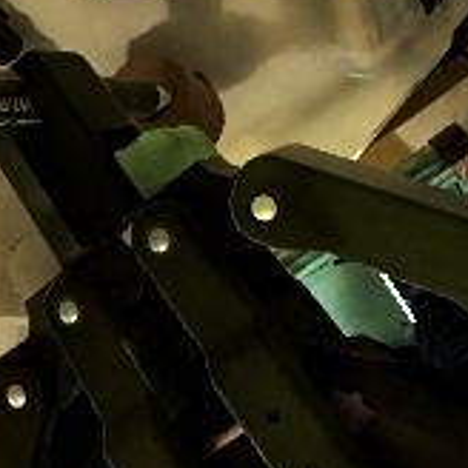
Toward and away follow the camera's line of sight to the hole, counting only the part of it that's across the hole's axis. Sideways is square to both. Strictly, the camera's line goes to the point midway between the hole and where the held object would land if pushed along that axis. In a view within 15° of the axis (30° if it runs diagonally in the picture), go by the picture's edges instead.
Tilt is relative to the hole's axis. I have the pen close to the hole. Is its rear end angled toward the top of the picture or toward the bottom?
Bottom

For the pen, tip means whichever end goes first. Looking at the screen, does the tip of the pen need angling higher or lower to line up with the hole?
Lower

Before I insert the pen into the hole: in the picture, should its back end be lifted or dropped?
Lifted

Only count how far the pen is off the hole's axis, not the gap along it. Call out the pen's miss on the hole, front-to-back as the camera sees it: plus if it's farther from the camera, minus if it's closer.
-8 mm

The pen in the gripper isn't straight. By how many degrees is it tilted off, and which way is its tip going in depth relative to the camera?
7°, tip away from the camera

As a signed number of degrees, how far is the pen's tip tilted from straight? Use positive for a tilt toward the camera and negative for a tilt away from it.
-7°
